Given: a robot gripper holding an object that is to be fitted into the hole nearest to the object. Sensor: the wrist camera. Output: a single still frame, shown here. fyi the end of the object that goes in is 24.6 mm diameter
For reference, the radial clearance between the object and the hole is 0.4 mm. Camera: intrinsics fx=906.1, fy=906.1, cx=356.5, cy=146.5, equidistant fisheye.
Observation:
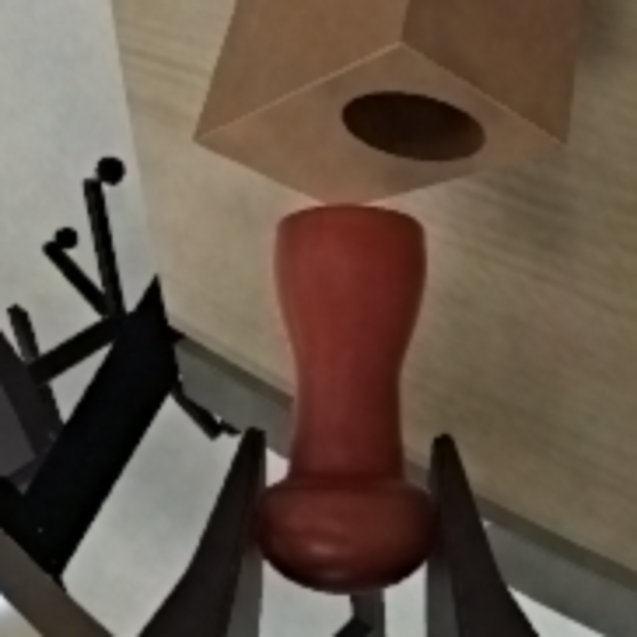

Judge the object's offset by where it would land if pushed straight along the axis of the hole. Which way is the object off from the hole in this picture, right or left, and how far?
Left, 6.9 mm

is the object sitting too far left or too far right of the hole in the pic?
too far left

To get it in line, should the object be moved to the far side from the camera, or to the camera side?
To the far side from the camera, 3.5 mm.

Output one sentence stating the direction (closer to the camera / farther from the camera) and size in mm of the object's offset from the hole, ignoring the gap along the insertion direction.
The object is 3.5 mm closer to the camera.

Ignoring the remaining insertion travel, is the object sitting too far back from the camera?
No.

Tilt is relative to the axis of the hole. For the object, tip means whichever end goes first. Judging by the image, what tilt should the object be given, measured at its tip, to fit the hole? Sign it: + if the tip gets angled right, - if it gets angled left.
11°

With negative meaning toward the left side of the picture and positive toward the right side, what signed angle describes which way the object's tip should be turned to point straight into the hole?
+11°

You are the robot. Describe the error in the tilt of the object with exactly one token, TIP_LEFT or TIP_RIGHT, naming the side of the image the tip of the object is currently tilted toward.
TIP_LEFT
